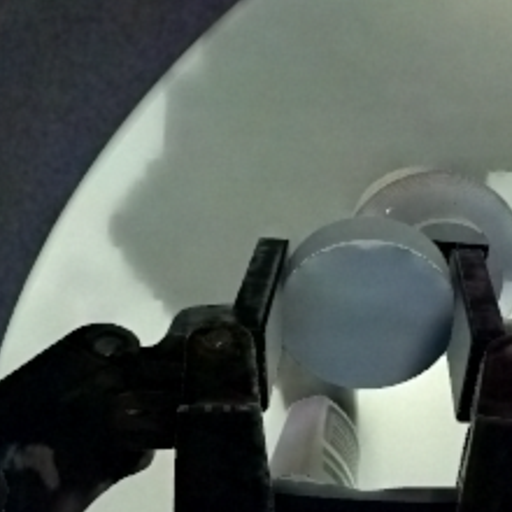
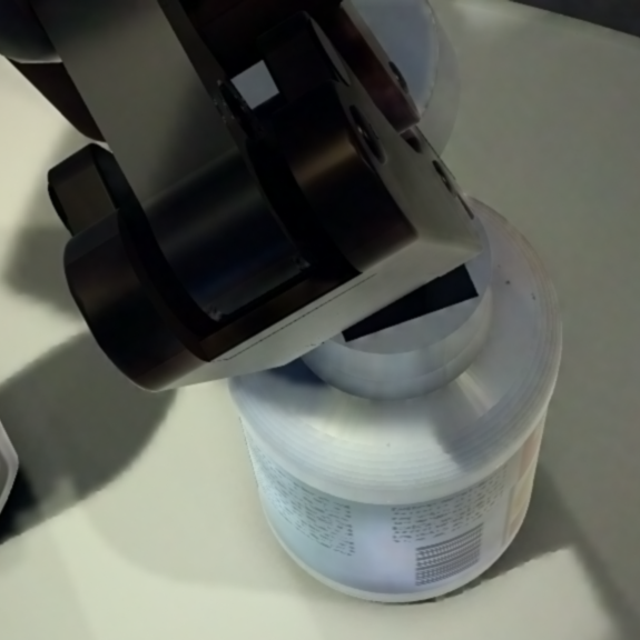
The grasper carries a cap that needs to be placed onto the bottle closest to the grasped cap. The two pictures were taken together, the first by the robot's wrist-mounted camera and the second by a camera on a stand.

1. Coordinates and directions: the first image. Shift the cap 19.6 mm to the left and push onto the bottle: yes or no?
No. That move goes the wrong way. Swing the cap's rear end 19° toward the top of the picture, pivoting on its leading end. Move the cap 19.6 mm to the right. Then guide it straight on.
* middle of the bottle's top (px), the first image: (443, 281)
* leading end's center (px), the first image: (367, 292)
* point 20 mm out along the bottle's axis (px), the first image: (453, 299)
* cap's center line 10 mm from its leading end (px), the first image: (366, 316)
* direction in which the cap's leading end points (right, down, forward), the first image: [0.09, -0.26, 0.96]
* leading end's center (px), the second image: (329, 104)
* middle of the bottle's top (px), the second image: (387, 260)
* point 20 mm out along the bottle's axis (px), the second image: (385, 192)
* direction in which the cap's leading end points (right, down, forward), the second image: [0.37, 0.22, 0.90]
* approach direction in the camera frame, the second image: [0.08, 0.38, 0.92]
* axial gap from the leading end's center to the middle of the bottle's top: 15.2 mm
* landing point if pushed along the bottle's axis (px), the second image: (334, 159)
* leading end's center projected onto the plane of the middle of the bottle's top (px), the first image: (367, 279)

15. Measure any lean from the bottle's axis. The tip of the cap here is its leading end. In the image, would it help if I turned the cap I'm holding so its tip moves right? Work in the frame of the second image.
No

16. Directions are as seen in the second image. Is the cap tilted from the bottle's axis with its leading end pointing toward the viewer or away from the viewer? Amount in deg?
8° away
